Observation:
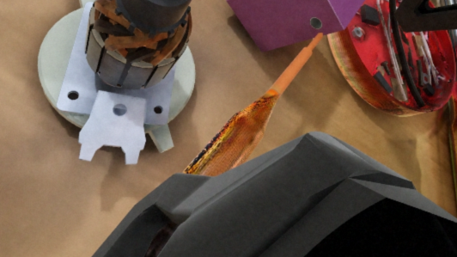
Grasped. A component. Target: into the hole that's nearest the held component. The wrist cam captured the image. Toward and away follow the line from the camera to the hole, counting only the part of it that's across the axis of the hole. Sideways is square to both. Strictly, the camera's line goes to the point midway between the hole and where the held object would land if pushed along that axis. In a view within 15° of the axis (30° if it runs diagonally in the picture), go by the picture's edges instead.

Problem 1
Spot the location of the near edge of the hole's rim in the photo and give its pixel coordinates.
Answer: [318, 19]
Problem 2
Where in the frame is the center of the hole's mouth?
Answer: [315, 23]
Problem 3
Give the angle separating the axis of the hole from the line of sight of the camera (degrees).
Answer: 43°
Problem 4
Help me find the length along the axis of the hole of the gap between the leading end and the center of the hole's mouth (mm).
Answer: 2.3 mm
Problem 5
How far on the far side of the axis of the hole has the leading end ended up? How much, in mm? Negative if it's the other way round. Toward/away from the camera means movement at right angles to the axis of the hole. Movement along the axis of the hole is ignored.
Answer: 0.2
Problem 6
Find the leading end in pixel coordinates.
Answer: [322, 33]
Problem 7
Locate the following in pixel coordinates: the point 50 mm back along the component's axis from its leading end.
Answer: [263, 106]
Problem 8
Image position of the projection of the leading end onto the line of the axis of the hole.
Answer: [313, 26]
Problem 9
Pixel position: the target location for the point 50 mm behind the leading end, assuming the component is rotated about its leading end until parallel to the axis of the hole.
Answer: [263, 110]
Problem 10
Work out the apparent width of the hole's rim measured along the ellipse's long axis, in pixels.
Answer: 13 px
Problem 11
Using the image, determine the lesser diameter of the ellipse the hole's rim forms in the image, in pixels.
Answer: 9 px
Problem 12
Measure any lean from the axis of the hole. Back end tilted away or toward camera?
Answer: toward
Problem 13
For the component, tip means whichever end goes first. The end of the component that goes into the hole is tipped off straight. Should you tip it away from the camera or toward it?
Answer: toward
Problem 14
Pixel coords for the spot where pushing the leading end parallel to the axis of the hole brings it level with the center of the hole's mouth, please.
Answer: [324, 30]
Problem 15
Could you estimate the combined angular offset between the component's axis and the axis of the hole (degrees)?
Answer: 3°
